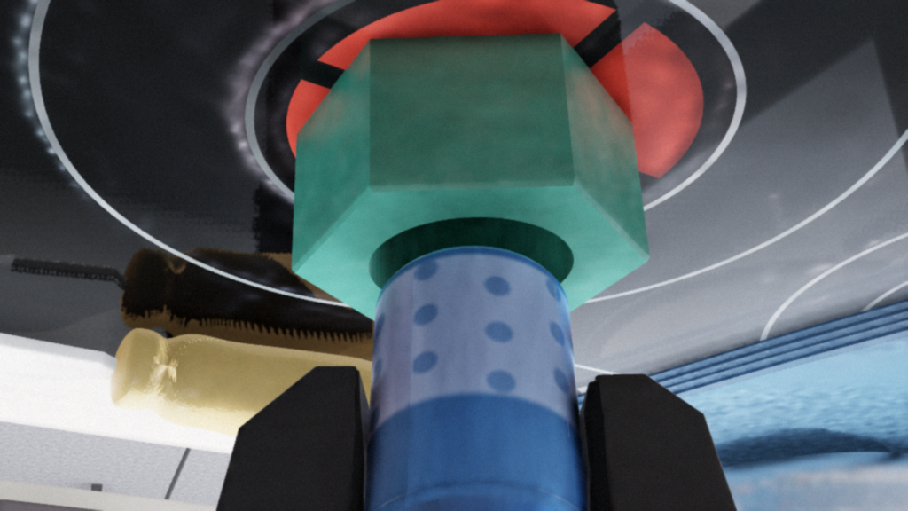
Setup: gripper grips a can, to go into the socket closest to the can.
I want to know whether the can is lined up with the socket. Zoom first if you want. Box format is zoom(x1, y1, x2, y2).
zoom(170, 31, 650, 511)
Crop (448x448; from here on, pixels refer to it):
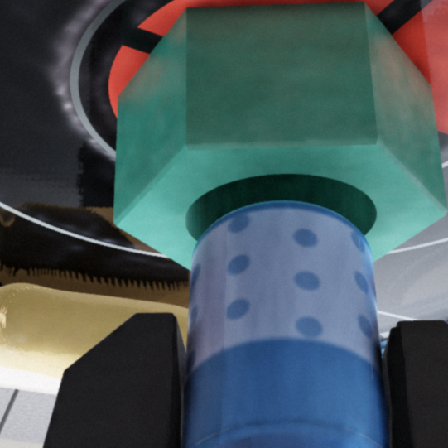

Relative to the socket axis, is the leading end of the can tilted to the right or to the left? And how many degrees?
1.1° right

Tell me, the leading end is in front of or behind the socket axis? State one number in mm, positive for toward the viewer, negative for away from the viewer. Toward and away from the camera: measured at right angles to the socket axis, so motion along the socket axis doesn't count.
-0.1

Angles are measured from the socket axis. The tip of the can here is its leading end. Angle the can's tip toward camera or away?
toward
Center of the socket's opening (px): [280, 220]
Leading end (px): [281, 258]
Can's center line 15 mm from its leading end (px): [283, 362]
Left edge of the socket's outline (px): [185, 225]
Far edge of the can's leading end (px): [283, 313]
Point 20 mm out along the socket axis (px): [288, 378]
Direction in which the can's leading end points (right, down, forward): [0.00, -0.73, 0.68]
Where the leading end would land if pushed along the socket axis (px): [280, 221]
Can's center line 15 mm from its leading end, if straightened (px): [287, 378]
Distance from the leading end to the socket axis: 0.2 mm
